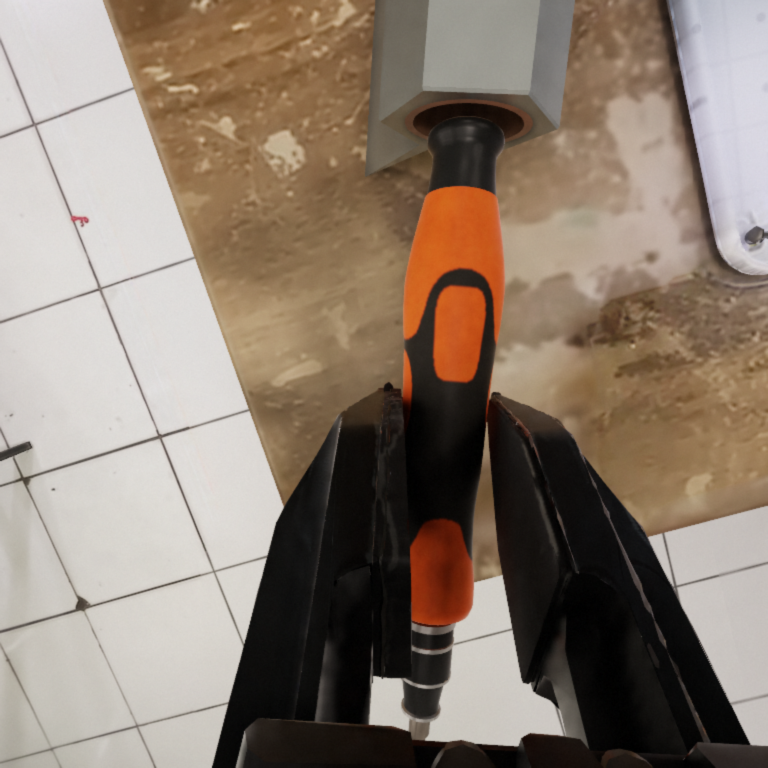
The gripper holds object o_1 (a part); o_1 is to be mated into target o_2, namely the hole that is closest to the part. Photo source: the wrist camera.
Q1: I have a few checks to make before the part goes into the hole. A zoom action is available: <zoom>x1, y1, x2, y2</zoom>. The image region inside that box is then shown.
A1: <zoom>310, 90, 750, 530</zoom>
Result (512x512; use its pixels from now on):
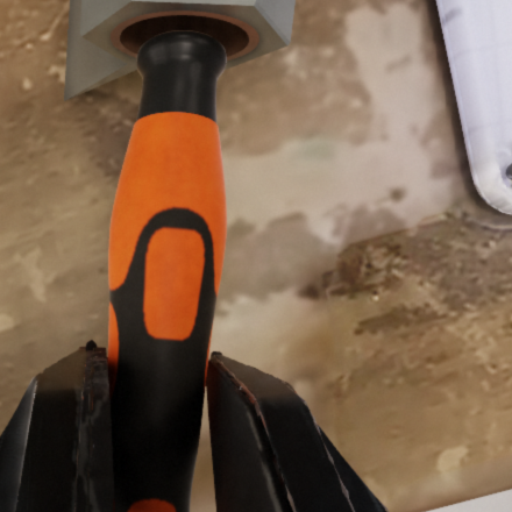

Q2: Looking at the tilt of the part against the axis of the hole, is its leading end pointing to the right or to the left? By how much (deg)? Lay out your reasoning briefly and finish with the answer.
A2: Leading end at [182, 47]
50 mm back along its center line: [159, 330]
If it were straight, that would be at [156, 327]
The difference has a component of 3.7 px to the right
At about 5.47 px/mm, that's 3.7 / 5.47 = 0.7 mm
Its rear end leans asin(0.7 / 50) = 1° that way, so its leading end points to the left
Final answer: 1° left

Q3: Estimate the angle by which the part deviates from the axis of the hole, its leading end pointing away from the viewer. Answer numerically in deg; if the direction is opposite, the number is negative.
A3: 9
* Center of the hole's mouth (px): [183, 41]
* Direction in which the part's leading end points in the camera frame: [0.08, -1.00, -0.01]
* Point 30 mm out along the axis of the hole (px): [167, 214]
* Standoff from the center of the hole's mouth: 1.4 mm
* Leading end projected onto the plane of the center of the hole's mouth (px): [182, 39]
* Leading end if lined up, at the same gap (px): [182, 49]
